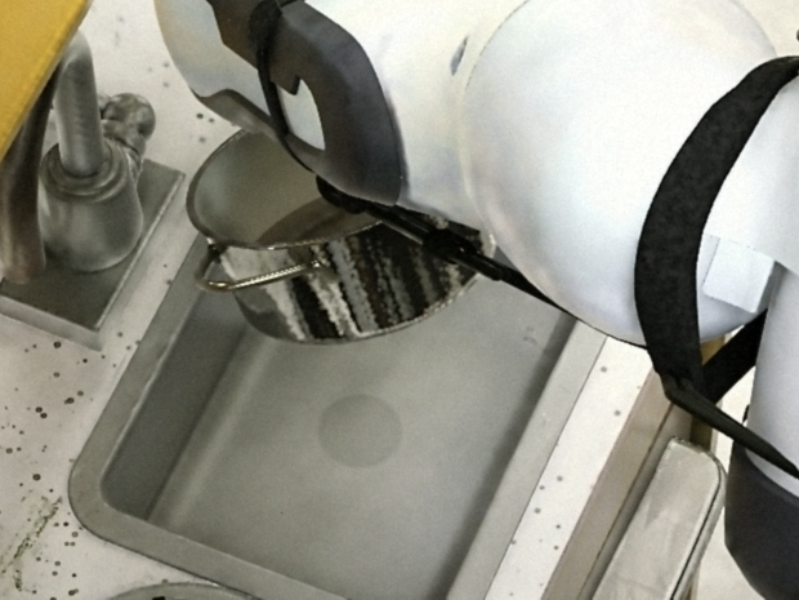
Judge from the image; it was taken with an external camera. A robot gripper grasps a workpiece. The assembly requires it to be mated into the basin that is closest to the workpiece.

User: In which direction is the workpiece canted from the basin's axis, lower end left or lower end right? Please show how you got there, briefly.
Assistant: Lower end at (374, 278)
30 mm back along its center line: (353, 221)
If it were straight, that would be at (375, 241)
The difference has a component of 21.6 px left
At about 2.35 px/mm, that's 21.6 / 2.35 = 9.2 mm
Its top leans asin(9.2 / 30) = 18° that way, so its lower end points right
Final answer: Right

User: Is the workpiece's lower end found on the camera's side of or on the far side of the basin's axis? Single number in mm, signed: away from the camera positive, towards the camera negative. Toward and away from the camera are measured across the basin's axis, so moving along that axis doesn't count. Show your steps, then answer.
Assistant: Lower end at (374, 278), basin at (364, 355)
Gap along the axis ≈ 50.4 mm
Pushed straight in, it lands at (374, 340)
Its miss has a component of 15.6 px away from the camera
Scale that way ≈ 1.96 px/mm
Offset = 15.6 / 1.96 = 8.0 mm
Final answer: 8.0

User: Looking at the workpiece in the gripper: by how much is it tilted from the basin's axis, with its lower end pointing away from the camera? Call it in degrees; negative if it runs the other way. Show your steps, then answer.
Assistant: Lower end at (374, 278)
30 mm back along its center line: (353, 221)
If it were straight, that would be at (375, 241)
The difference has a component of 25.9 px away from the camera
At about 1.98 px/mm, that's 25.9 / 1.98 = 13.1 mm
Its top leans asin(13.1 / 30) = 26° that way, so its lower end points towards the camera
Final answer: -26
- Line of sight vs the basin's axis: 31°
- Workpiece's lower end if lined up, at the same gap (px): (364, 294)
